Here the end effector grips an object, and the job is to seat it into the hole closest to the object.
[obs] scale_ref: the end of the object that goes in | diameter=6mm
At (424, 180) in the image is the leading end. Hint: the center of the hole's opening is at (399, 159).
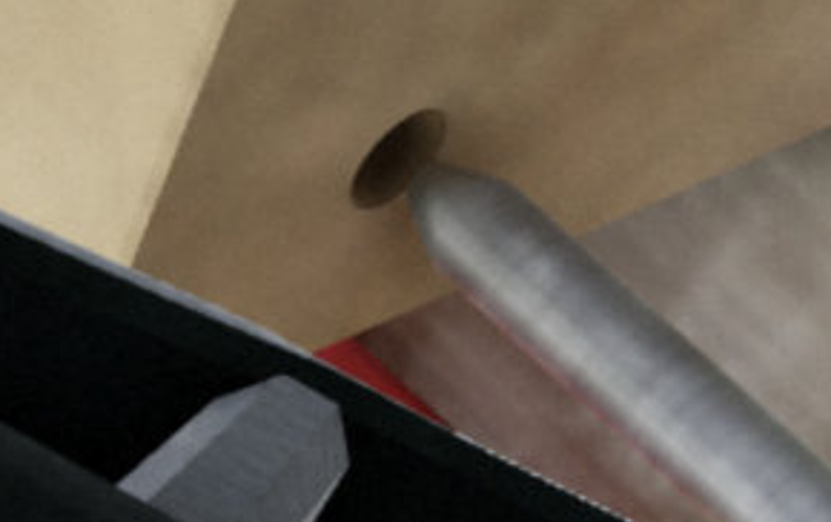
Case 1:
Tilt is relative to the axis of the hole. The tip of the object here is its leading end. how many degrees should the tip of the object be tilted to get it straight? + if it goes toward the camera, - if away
+4°

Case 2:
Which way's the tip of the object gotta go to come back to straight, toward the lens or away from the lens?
Toward

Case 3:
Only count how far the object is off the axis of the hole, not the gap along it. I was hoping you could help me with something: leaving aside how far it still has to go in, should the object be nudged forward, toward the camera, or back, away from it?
forward

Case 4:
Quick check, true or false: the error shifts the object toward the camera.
False
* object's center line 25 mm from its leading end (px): (755, 479)
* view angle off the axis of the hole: 66°

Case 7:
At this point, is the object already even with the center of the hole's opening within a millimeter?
yes
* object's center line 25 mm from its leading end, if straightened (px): (768, 480)
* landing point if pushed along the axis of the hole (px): (419, 175)
